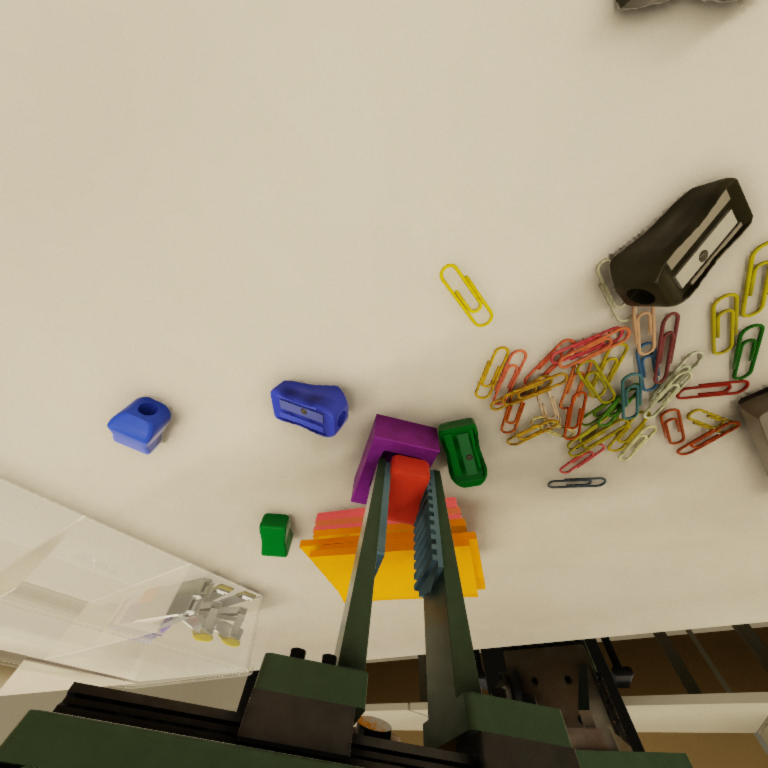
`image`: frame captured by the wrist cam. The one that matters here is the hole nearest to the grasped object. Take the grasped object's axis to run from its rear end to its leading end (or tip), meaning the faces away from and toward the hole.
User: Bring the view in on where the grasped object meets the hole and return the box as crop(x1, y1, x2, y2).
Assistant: crop(320, 400, 450, 530)
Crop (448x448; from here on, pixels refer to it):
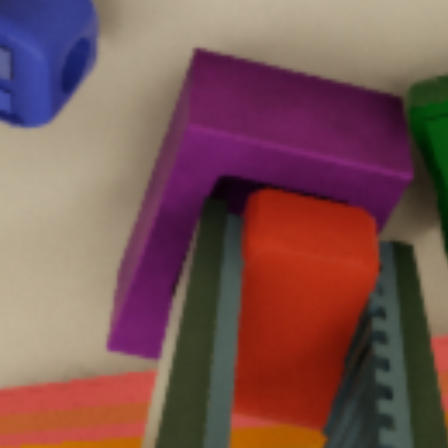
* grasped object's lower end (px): (284, 274)
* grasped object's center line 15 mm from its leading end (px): (283, 360)
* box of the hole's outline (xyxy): [170, 175, 347, 332]
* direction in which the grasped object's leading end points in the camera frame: [0.07, -0.52, 0.85]
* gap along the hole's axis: 2.0 mm
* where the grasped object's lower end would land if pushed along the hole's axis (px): (284, 263)
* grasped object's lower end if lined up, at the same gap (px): (252, 273)
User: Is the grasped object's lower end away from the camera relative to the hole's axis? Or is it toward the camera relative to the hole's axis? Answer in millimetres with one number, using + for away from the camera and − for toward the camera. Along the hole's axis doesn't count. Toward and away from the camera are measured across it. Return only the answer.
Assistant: 0.2
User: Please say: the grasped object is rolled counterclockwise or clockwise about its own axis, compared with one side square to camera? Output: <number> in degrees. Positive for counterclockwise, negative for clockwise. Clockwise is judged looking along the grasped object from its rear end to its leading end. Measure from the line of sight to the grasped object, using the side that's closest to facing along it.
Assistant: -14
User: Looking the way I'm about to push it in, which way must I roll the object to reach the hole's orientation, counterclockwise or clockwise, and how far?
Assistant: Clockwise, 3°.
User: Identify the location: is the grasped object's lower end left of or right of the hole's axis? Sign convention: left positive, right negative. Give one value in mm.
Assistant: -5.0
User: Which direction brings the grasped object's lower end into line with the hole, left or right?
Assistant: left
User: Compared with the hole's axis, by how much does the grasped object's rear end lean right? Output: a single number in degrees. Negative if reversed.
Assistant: -1
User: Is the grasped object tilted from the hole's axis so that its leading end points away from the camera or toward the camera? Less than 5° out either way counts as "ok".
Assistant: ok
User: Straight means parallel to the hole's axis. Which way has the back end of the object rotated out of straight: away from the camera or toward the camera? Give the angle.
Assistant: Toward the camera, 3°
